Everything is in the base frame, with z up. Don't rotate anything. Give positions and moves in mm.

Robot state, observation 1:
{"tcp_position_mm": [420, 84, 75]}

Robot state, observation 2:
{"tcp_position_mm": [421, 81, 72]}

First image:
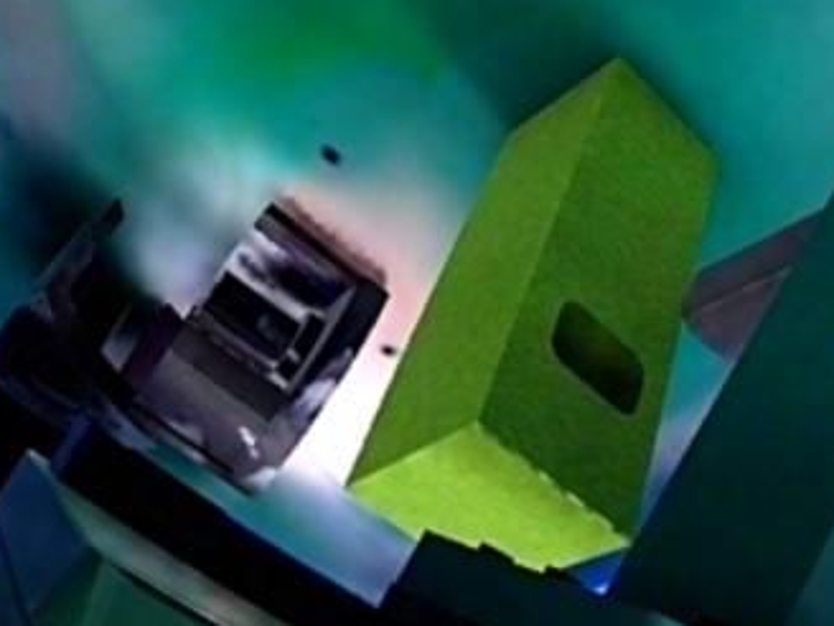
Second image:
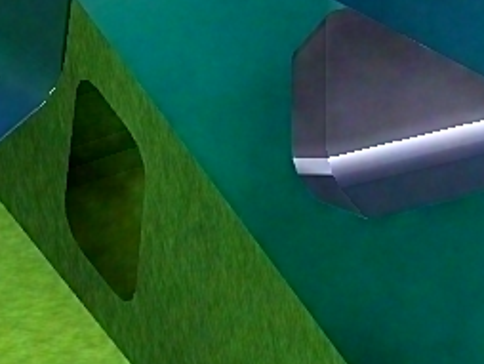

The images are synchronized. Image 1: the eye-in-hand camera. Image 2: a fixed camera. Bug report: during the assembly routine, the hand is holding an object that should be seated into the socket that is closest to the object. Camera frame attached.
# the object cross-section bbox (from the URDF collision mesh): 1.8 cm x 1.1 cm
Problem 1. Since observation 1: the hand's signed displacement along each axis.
[1, -3, -3]
